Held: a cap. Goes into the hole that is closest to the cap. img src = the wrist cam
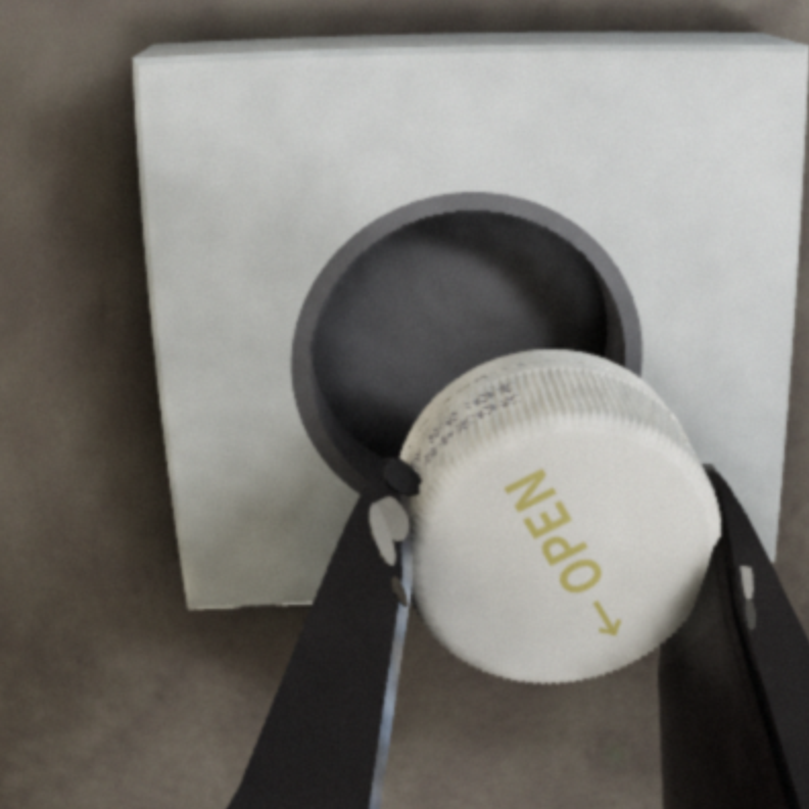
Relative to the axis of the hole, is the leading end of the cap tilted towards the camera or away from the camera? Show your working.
Leading end at (541, 483)
10 mm back along its center line: (558, 533)
If it were straight, that would be at (559, 528)
The difference has a component of 3.6 px away from the camera
At about 9.06 px/mm, that's 3.6 / 9.06 = 0.4 mm
Its rear end leans asin(0.4 / 10) = 2° that way, so its leading end points towards the camera
Final answer: towards
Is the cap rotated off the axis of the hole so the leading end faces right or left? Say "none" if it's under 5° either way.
none
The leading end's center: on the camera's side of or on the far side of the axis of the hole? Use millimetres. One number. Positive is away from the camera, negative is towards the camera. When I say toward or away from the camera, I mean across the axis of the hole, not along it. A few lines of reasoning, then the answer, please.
Leading end at (541, 483), hole at (469, 366)
Gap along the axis ≈ 12.7 mm
Pushed straight in, it lands at (522, 433)
Its miss has a component of 81.2 px away from the camera
Scale that way ≈ 8.33 px/mm
Offset = 81.2 / 8.33 = 9.7 mm
Final answer: 9.7
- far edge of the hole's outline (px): (519, 499)
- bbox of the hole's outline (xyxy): [309, 210, 625, 509]
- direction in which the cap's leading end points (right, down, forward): [-0.19, -0.33, 0.93]
